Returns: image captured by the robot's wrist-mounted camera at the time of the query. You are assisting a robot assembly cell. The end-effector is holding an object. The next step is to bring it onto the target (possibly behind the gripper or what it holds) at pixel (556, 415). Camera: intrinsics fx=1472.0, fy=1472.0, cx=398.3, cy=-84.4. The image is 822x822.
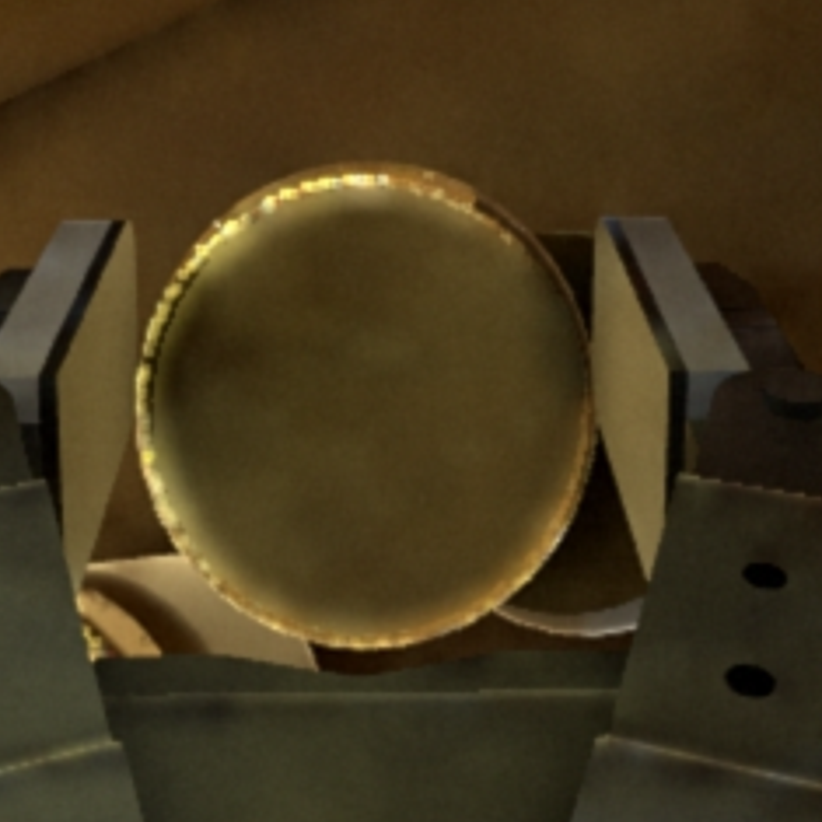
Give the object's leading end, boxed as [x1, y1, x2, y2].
[142, 161, 592, 628]
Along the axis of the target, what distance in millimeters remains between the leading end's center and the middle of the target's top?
Hard to tell from nearly end-on: roughly 9 to 29 mm. A side view would settle it.
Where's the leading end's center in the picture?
[367, 389]
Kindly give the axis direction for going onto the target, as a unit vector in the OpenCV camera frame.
[0.20, 0.36, 0.91]
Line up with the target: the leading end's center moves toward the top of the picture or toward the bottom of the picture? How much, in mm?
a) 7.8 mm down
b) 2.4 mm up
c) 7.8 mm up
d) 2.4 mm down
d
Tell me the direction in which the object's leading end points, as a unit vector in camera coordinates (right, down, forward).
[-0.01, 0.16, 0.99]
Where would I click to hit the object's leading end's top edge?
[369, 160]
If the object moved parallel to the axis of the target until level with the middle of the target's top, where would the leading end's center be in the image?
[393, 396]
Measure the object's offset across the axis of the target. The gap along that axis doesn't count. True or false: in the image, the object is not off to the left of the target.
False
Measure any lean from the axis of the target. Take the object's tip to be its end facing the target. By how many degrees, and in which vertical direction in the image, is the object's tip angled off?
12° up
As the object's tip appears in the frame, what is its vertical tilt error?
Tip tilted up
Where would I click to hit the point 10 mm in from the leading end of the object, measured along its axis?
[367, 404]
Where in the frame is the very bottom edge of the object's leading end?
[366, 629]
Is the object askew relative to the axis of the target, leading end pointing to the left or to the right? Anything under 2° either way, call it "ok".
Left
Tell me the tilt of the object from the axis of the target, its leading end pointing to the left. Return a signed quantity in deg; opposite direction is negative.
12
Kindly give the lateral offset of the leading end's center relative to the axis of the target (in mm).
20.0 mm
